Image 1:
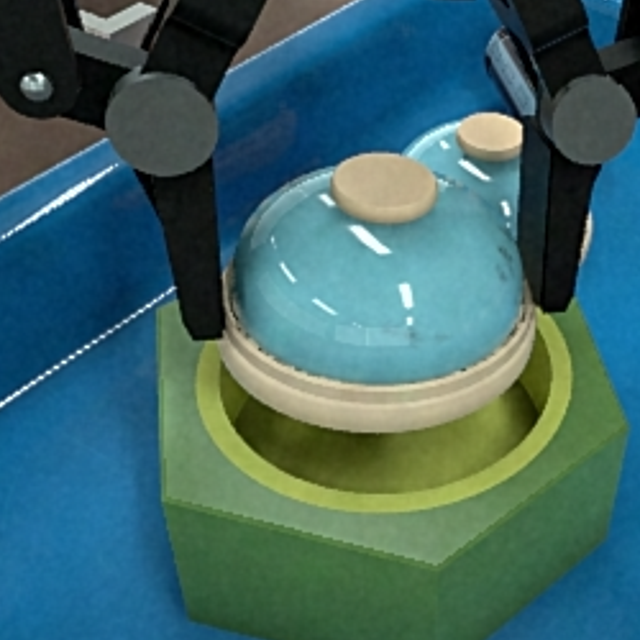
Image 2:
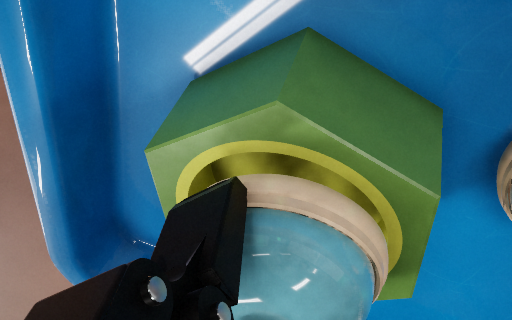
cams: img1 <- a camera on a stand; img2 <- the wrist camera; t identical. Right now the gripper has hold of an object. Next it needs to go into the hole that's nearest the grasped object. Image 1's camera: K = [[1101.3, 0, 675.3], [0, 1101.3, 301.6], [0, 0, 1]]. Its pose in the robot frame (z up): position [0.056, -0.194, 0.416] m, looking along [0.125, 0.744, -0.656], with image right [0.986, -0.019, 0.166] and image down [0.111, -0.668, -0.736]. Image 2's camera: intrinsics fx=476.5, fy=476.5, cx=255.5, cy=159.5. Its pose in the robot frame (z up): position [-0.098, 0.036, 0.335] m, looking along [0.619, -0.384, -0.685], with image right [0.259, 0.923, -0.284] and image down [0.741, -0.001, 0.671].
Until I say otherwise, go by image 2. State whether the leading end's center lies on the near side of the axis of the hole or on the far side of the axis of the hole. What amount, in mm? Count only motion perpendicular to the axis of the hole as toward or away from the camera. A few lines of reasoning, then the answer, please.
Image 2: leading end at [284, 242], hole at [282, 228]
Image 1: leading end at [380, 327], hole at [391, 365]
Let g be the gap along the axis, d the offset away from image 2's camera, and s the offset to the right in image 2
s ≈ 1.8 mm
In image 2 it looks 4.2 mm out along the axis: 0.8 g + 0.6 d = 4.2
In image 1 it looks 8.4 mm out along the axis: 0.7 g - 0.4 d + 0.6 s = 8.4
Solving: g = 8.2 mm, d = -3.9 mm
Answer: 3.9 mm to the near side
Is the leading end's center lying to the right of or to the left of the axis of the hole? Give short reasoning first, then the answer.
Leading end at [284, 242], hole at [282, 228]
Gap along the axis ≈ 8.2 mm
Pushed straight in, it lands at [289, 223]
Its miss has a component of 5.3 px right
Scale that way ≈ 2.89 px/mm
Offset = 5.3 / 2.89 = 1.8 mm
Answer: Right
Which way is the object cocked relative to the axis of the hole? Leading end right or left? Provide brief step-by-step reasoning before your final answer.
Leading end at [284, 242]
20 mm back along its center line: [272, 295]
If it were straight, that would be at [268, 294]
The difference has a component of 4.5 px right
At about 3.31 px/mm, that's 4.5 / 3.31 = 1.4 mm
Its back end leans asin(1.4 / 20) = 4° that way, so its leading end points left
Answer: Left
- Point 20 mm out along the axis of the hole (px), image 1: [391, 299]
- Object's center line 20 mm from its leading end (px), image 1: [382, 254]
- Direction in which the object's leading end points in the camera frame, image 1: [-0.19, 0.78, 0.60]
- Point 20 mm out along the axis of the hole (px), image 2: [267, 276]
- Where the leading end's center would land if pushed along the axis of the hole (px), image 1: [380, 354]
